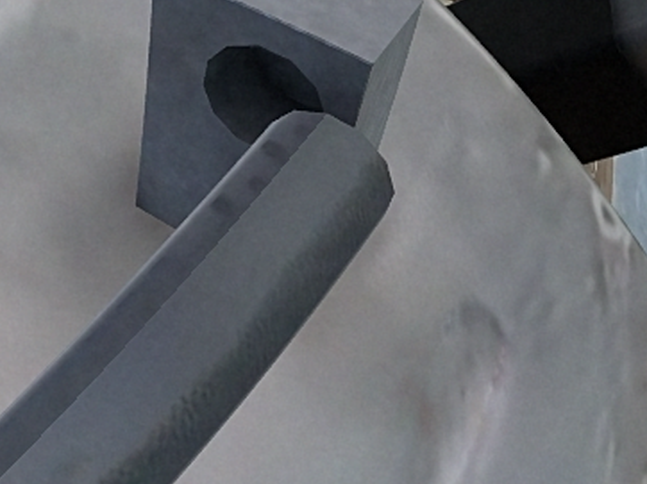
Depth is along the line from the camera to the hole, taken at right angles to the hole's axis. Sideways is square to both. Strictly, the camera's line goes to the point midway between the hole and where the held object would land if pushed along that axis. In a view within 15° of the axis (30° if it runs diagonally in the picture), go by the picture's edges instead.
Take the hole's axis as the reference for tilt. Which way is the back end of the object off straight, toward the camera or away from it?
Away from the camera, by 5.3°.

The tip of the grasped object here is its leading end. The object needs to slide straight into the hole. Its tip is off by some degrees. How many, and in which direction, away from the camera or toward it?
5.3 degrees, toward the camera.

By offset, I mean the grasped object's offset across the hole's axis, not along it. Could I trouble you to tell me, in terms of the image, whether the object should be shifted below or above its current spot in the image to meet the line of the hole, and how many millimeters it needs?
Above, 26 mm

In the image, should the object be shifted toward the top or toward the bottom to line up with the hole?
Toward the top

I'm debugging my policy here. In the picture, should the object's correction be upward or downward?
Upward

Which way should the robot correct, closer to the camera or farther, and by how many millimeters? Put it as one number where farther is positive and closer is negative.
+17 mm

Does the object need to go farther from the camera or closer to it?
Farther from the camera, by 17 mm.
